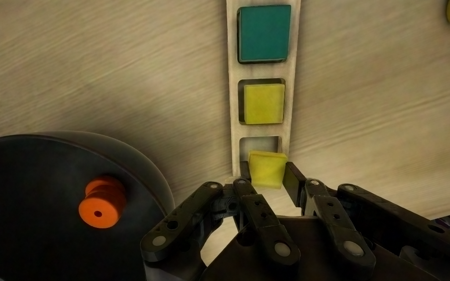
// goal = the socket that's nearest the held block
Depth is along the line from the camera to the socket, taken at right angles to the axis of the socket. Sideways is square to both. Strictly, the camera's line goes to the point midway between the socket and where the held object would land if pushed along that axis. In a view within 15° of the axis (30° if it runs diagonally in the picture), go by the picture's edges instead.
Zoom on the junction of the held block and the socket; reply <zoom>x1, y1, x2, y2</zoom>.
<zoom>210, 110, 310, 210</zoom>
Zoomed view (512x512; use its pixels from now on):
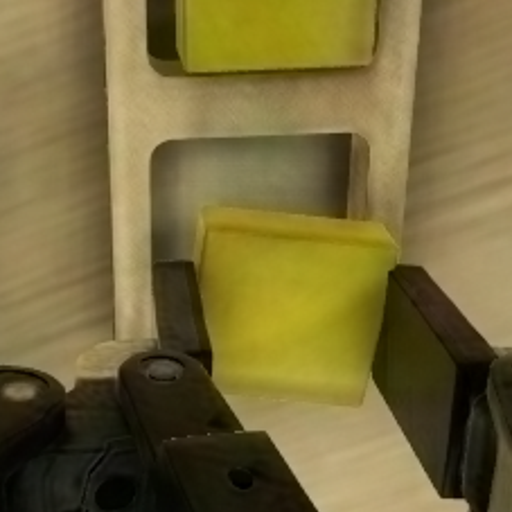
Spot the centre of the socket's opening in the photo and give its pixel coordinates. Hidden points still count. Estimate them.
[257, 236]
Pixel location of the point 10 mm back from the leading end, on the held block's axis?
[286, 320]
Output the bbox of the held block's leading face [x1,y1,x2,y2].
[175, 202, 384, 376]
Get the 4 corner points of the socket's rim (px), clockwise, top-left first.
[148, 140], [371, 131], [358, 325], [152, 332]
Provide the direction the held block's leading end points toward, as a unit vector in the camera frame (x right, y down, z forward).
[0.03, -0.35, 0.94]
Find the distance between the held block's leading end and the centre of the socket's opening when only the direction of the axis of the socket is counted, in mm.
7.0
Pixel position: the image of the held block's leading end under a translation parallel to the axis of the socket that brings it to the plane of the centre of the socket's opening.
[269, 274]
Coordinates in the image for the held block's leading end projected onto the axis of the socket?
[264, 252]
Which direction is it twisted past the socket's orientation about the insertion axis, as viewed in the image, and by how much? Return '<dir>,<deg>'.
clockwise,8.1
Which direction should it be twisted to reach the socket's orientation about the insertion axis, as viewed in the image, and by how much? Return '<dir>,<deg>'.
counterclockwise,8.1
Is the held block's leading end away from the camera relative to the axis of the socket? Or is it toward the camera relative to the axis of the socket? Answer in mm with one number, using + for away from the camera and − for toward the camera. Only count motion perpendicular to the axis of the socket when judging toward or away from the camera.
8.4
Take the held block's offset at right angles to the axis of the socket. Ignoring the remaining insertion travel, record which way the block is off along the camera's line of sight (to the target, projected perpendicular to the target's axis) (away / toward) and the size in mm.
Away, 8.4 mm
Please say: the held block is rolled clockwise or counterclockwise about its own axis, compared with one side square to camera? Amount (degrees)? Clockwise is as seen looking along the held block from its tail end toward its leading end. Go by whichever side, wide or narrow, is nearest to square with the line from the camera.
26.1 degrees clockwise
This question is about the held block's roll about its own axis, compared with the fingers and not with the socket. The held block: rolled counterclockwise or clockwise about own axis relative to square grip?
Clockwise
